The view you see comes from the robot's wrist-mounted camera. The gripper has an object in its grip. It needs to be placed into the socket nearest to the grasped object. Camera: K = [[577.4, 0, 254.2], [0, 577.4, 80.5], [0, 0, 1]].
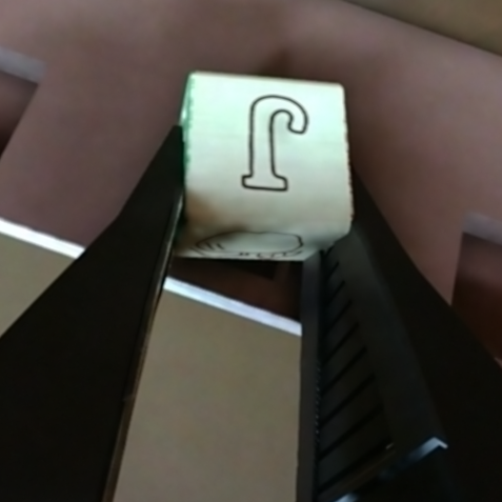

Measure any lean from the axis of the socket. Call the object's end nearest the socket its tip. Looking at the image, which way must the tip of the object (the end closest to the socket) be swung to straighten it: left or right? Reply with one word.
right

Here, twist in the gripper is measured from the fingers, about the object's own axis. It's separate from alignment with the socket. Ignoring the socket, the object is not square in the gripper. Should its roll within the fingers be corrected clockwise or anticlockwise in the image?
Clockwise

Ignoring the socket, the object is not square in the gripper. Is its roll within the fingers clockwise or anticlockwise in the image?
Anticlockwise

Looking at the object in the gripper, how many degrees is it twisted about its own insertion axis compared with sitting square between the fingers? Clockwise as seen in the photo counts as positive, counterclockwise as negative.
-7°

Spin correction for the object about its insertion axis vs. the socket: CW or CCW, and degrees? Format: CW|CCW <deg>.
CW 17

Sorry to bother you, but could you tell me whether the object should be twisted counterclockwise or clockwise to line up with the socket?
Clockwise

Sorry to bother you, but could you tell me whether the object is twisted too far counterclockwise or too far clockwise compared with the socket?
Counterclockwise

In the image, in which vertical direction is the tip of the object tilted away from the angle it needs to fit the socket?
Down

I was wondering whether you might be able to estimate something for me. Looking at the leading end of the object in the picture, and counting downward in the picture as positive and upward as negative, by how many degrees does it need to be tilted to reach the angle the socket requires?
-4°
